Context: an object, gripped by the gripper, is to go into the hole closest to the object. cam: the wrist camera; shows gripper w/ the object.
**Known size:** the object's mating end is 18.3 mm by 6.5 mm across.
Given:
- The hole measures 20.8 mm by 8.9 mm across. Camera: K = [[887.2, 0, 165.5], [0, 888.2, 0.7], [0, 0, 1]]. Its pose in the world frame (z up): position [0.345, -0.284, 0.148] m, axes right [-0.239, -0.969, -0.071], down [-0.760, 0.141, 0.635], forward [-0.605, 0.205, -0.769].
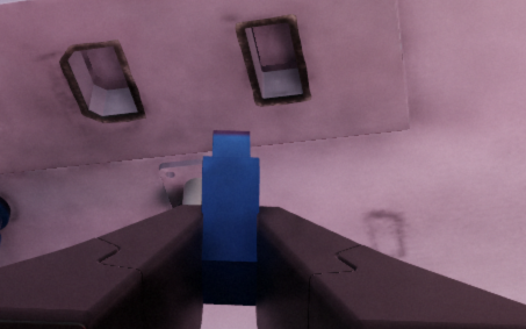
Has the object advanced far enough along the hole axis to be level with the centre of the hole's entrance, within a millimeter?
no

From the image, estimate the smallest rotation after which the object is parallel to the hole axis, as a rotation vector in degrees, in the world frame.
[-2, -9, 0]

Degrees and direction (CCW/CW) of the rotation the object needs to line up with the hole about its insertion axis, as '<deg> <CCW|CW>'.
11.5 CCW

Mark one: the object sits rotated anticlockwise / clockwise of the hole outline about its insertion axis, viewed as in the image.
clockwise

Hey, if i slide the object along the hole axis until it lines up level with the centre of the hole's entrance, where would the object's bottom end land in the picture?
(233, 67)

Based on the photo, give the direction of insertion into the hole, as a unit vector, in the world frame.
[0.00, 0.00, -1.00]

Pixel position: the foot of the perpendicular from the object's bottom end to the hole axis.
(278, 167)

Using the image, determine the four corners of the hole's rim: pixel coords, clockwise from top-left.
(243, 28), (288, 21), (304, 96), (262, 101)

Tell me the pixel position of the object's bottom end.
(231, 170)

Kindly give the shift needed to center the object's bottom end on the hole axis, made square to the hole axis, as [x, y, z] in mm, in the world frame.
[-0.4, -8.5, 0.0]

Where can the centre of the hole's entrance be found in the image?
(274, 63)

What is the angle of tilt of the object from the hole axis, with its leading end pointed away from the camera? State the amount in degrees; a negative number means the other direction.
+9.7

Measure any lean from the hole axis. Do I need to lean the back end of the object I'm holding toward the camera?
No.

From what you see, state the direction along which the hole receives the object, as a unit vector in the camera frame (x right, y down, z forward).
[0.07, -0.64, 0.77]

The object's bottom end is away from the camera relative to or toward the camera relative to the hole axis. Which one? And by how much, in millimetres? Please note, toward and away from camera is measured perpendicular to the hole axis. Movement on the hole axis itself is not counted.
away, 1.1 mm

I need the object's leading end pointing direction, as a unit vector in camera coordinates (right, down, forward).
[0.08, -0.50, 0.86]

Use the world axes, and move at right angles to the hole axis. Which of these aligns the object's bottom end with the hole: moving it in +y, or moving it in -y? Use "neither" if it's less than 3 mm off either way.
-y

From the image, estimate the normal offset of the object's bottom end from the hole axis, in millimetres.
8.5 mm
